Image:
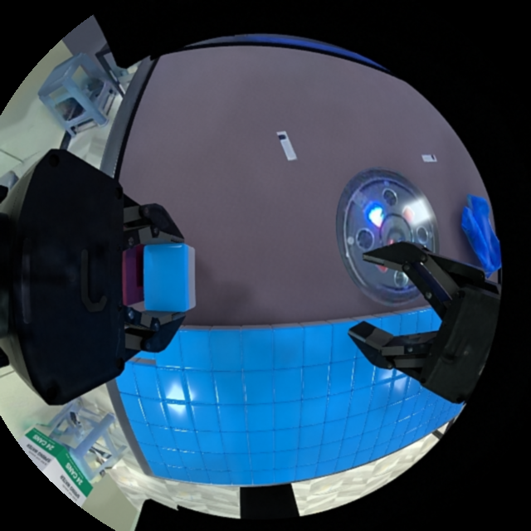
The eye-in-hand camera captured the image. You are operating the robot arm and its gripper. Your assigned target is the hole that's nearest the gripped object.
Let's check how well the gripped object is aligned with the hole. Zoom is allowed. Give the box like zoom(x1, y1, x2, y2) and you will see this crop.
zoom(100, 190, 270, 360)
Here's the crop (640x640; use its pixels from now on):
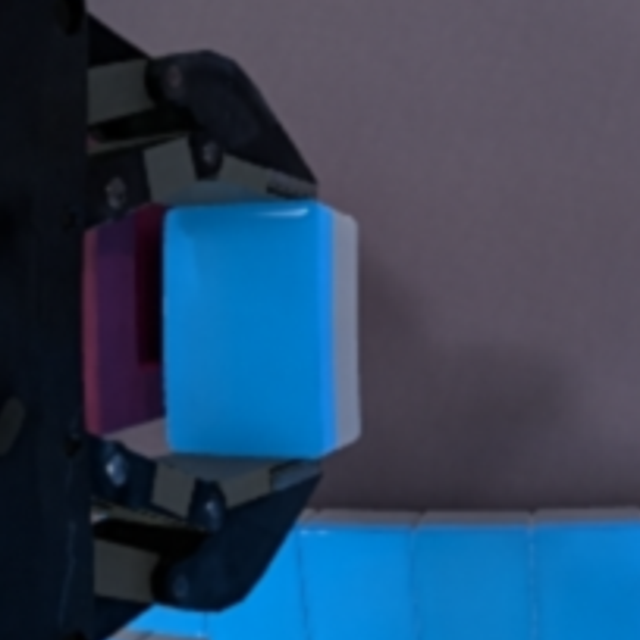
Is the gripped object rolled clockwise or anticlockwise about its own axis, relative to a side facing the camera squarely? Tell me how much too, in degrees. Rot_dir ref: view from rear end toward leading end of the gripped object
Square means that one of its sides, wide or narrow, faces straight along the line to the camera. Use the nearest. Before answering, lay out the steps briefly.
Across its leading end, its midline runs from (192, 216) to (195, 443)
Square to the camera, that would run from (192, 216) to (195, 443)
So it's rolled about 0°
So: 0°
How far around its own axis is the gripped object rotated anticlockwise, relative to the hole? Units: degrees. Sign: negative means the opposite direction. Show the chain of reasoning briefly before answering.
Across its leading end, its midline runs from (192, 216) to (195, 443)
Matched to the hole, that would run from (190, 216) to (197, 442)
So it's rolled about 2° clockwise
So: -2
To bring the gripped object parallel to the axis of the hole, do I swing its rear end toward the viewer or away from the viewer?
away
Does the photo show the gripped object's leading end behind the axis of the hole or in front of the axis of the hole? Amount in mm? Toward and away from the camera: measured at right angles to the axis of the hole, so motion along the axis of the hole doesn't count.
in front, 5.2 mm
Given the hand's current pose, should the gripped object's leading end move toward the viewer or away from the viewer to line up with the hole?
away
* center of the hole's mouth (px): (164, 253)
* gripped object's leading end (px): (191, 329)
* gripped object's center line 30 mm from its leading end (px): (312, 329)
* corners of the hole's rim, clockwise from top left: (139, 128), (193, 151), (192, 363), (137, 372)
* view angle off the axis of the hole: 62°
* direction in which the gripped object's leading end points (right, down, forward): [-1.00, 0.02, -0.03]
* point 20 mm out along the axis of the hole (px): (240, 250)
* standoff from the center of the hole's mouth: 9.3 mm
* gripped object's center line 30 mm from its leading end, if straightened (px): (314, 328)
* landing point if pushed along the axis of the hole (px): (156, 330)
